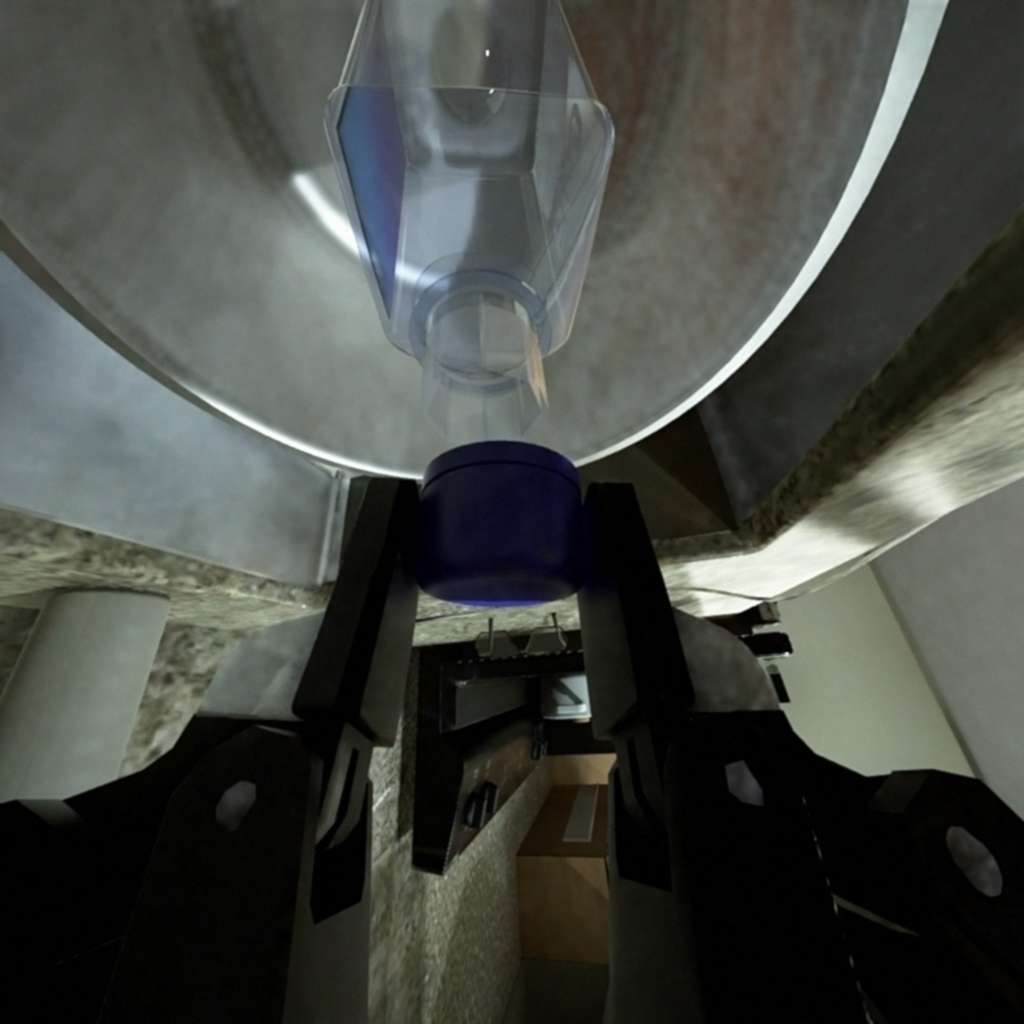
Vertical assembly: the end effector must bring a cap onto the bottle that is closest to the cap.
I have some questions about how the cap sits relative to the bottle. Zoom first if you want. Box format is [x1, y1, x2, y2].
[270, 280, 650, 660]
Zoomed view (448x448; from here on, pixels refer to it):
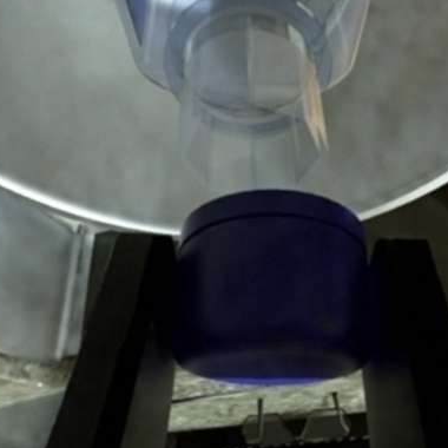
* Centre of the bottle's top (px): (254, 157)
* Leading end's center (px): (273, 244)
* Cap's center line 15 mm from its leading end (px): (273, 326)
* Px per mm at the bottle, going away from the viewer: 3.8
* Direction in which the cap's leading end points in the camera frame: [-0.01, -0.90, 0.43]
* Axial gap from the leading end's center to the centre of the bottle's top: 13.9 mm
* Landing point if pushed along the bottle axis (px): (268, 178)

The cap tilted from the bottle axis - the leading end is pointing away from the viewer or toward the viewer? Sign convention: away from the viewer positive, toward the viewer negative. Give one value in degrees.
+1

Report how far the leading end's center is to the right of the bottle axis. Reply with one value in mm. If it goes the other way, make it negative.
+2.4

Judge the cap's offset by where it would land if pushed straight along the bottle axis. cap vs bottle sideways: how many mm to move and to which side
2.4 mm, left

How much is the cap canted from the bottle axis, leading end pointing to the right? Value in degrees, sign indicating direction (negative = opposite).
+3

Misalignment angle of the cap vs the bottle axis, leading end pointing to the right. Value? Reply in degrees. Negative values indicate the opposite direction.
+3

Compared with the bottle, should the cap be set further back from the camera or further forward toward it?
Further forward
